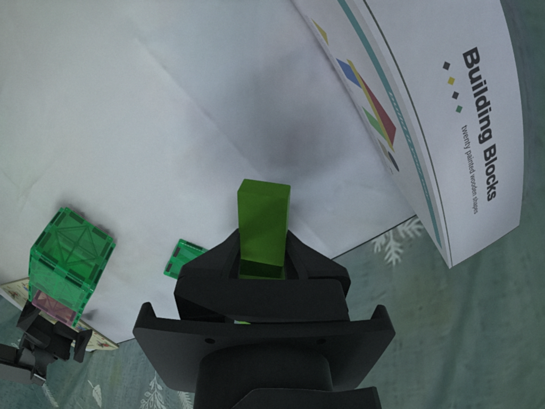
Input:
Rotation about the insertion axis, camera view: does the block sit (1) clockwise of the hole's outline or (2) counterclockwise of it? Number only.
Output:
1

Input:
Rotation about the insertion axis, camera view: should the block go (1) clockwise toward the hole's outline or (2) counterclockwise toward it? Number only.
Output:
2

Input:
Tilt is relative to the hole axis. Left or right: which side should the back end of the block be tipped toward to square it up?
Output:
Right

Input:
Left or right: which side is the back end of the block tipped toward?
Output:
Left

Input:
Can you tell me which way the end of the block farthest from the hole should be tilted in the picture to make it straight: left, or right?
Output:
Right

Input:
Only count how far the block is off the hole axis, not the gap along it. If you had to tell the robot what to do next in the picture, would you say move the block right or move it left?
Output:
I'd say move it right.

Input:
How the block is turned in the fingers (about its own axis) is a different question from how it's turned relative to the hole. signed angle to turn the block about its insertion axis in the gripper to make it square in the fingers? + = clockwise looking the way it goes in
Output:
-12°

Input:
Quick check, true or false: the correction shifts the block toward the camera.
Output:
False
